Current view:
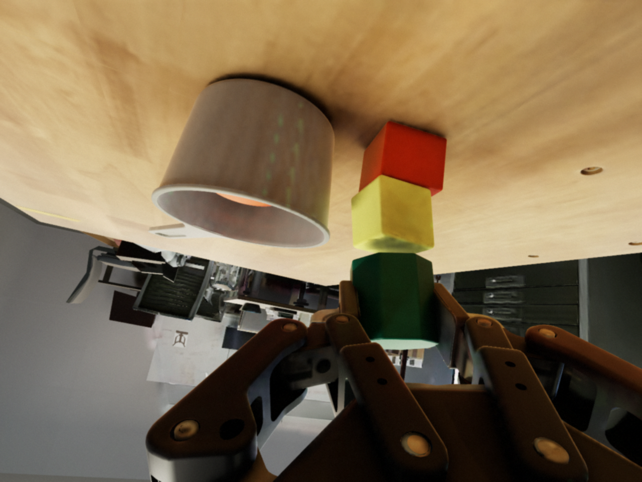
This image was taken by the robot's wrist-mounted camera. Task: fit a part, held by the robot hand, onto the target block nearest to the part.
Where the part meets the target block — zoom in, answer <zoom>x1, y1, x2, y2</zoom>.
<zoom>310, 230, 490, 410</zoom>
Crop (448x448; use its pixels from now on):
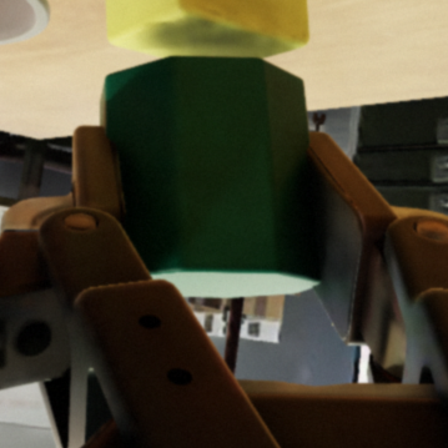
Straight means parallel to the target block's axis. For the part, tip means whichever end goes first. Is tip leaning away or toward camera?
away
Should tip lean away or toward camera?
toward
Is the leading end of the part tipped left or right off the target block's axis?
Left
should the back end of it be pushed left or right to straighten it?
left
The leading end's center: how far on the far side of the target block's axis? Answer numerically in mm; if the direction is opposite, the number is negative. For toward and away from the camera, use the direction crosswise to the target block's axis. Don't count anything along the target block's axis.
-0.7
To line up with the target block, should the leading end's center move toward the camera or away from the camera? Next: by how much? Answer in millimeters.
0.7 mm away
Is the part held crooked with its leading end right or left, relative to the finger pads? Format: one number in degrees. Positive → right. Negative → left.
0
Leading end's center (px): (197, 89)
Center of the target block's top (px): (200, 47)
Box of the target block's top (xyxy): [104, 14, 312, 74]
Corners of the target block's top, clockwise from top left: (104, 45), (179, 14), (312, 49), (218, 74)
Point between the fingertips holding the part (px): (196, 173)
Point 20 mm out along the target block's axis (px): (188, 145)
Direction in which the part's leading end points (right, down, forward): [0.02, -0.92, 0.40]
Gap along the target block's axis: 8.8 mm
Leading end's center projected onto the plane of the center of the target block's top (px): (202, 46)
